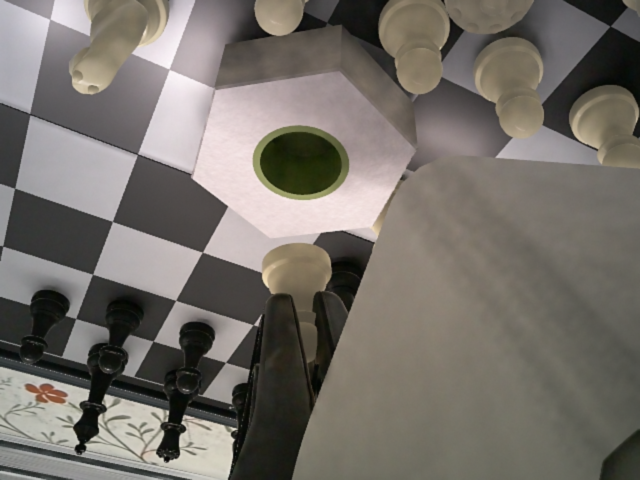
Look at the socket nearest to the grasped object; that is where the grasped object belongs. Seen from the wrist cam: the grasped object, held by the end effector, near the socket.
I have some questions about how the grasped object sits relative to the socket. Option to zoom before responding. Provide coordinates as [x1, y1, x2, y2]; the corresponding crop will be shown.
[160, 60, 470, 370]
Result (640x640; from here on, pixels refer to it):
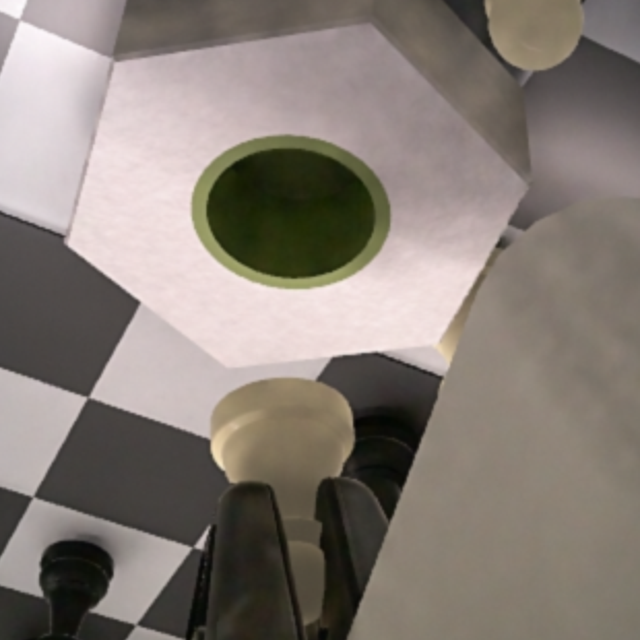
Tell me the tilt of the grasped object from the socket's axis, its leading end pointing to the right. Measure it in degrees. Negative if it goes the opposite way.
-7
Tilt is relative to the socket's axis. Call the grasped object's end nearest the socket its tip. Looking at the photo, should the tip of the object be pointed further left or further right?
It should be pointed further right.
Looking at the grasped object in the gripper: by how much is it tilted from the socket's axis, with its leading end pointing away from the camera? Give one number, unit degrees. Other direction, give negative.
-6
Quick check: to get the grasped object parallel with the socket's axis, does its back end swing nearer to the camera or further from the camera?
nearer
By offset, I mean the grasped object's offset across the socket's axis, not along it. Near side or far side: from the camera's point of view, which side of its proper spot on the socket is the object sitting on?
Far side
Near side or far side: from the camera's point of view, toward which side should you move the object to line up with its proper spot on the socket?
Near side
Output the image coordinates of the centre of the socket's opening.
(290, 216)
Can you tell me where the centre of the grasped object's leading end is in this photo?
(280, 418)
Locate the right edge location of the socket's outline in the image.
(375, 223)
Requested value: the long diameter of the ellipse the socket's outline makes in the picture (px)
169 px
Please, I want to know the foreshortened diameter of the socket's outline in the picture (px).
129 px
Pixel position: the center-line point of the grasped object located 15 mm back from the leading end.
(289, 541)
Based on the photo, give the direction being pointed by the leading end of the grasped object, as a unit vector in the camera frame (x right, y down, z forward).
[-0.08, -0.80, 0.60]
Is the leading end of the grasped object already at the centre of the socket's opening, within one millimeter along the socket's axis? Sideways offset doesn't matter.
no
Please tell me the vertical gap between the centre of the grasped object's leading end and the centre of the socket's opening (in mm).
20.4 mm
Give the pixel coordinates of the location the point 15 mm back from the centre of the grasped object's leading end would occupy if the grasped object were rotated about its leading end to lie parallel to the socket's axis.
(271, 531)
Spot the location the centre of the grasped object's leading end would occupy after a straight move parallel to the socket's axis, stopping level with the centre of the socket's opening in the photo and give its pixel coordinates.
(291, 287)
